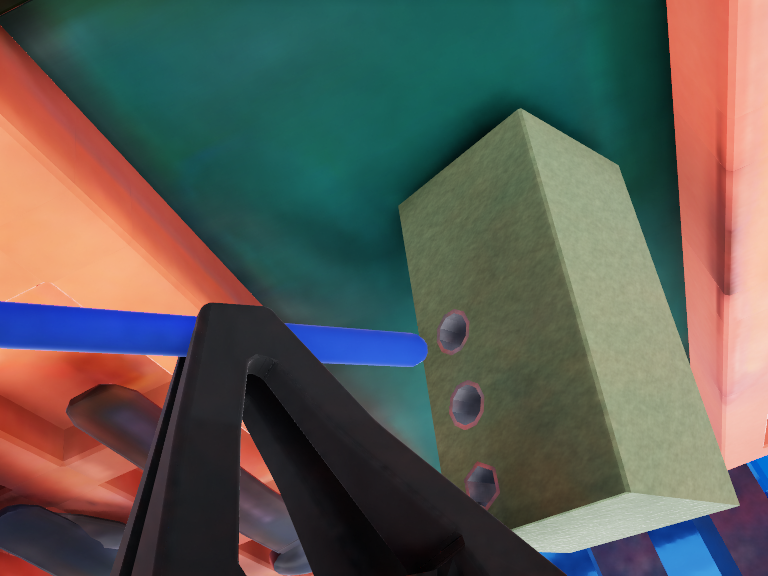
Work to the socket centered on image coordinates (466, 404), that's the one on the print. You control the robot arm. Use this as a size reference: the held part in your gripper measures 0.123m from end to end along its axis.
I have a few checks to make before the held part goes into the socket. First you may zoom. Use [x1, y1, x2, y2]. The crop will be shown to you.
[310, 290, 530, 510]
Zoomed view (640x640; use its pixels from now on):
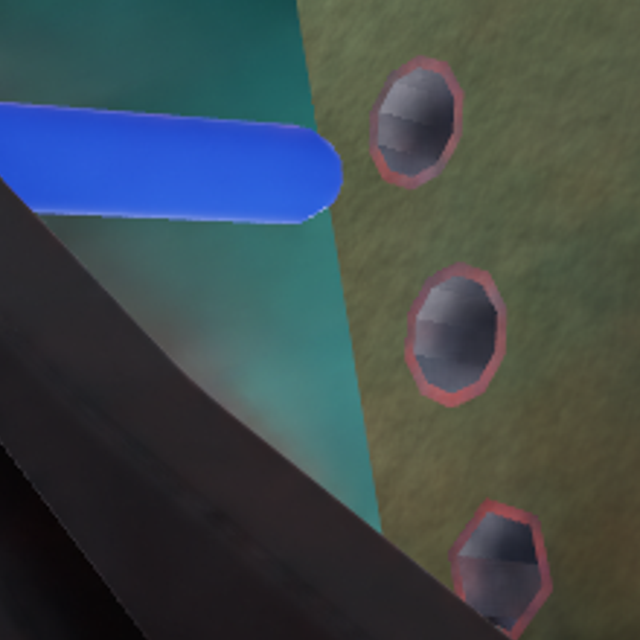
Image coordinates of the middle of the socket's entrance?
(454, 333)
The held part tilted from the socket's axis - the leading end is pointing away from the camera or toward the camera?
toward
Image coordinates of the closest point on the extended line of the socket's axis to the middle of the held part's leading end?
(341, 311)
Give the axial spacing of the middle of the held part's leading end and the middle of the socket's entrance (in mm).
12.5 mm
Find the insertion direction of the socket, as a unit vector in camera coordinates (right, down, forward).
[0.77, 0.24, 0.60]
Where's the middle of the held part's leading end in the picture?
(321, 175)
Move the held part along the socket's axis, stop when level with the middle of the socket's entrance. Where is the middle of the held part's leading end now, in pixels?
(432, 203)
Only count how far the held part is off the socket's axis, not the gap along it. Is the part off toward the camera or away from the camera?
away from the camera
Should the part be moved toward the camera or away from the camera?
toward the camera
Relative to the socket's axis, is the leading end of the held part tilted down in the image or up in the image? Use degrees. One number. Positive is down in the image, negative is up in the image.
-8
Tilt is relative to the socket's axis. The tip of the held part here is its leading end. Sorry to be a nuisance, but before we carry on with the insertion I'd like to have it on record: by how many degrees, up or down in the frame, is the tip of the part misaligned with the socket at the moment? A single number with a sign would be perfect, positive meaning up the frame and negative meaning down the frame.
+8°
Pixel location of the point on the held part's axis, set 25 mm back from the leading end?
(49, 159)
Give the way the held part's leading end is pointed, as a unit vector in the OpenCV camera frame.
[0.82, 0.10, 0.56]
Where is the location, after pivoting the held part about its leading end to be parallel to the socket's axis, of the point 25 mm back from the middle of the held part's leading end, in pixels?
(67, 112)
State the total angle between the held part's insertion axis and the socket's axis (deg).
9 deg
